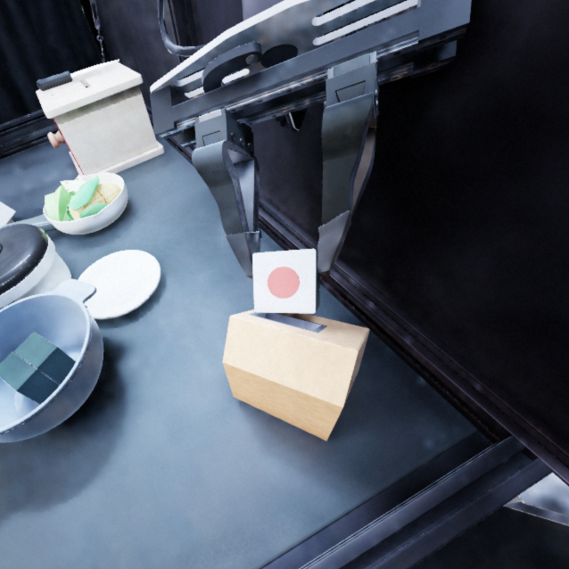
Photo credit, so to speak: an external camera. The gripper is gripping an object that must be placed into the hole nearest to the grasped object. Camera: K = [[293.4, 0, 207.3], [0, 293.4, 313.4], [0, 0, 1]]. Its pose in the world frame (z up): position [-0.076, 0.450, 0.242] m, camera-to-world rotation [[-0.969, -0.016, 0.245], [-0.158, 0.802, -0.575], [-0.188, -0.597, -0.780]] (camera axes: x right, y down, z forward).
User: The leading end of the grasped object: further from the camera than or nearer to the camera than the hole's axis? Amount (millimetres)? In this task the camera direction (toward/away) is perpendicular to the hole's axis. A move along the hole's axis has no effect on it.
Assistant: Can't tell exactly from this view: somewhere between 7.0 mm nearer and 6.0 mm further. I'd look again from closer, or from another side.
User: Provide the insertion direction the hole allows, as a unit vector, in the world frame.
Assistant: [0.17, 0.66, -0.73]
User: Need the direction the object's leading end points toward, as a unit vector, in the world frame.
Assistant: [-0.04, 0.66, -0.75]
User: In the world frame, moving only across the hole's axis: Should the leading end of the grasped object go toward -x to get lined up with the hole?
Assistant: yes
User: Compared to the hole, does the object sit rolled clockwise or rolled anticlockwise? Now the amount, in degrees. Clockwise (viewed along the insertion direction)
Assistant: 7° anticlockwise
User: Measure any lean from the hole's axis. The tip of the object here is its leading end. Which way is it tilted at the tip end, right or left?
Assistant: right
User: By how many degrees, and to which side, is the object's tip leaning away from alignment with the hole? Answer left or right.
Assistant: 12 degrees, right
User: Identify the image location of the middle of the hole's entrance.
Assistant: x=287, y=320
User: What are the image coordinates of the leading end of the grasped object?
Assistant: x=287, y=309
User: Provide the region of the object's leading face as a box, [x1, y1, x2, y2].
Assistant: [254, 306, 319, 313]
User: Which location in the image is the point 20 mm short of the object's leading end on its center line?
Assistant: x=286, y=277
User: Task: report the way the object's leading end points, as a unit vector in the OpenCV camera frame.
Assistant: [0.07, 0.98, 0.19]
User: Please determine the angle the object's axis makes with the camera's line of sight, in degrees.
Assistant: 79
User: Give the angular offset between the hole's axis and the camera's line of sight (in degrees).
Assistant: 78
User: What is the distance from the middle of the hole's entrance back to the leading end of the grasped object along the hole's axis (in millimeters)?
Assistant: 6.3
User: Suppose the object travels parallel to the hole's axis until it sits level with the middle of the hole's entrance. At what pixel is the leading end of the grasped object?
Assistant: x=285, y=319
